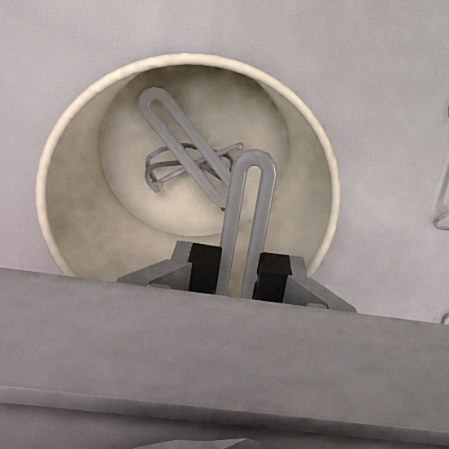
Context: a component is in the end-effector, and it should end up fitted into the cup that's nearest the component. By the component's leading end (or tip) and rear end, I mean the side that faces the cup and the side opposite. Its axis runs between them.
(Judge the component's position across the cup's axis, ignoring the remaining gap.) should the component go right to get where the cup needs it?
no
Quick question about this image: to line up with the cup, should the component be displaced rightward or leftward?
It should be displaced leftward.
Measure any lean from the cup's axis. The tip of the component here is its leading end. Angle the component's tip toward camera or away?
toward
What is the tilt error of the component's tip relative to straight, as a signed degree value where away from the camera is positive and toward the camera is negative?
+2°
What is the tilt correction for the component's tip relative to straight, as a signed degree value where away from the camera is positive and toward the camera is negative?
-2°
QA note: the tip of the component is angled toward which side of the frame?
Right
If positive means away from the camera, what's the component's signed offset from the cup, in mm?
+10.1 mm
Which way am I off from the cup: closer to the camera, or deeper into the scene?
Deeper into the scene.
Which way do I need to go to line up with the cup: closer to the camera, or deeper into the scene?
Closer to the camera.
